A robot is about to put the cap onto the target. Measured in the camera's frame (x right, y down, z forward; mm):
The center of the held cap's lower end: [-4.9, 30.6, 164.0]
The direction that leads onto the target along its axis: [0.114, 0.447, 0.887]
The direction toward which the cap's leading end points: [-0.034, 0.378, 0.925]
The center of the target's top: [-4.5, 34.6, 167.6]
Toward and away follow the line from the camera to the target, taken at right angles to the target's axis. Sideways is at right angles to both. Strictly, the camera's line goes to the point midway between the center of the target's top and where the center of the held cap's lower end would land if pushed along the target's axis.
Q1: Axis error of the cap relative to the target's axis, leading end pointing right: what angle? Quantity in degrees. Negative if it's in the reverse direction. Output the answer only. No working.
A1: -5
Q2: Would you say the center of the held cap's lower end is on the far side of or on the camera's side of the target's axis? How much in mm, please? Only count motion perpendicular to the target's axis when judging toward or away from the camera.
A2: 1.6 mm to the far side
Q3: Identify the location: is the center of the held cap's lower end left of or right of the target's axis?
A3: right
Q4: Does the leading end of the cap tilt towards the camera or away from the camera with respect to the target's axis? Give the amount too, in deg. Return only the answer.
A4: 8 degrees away
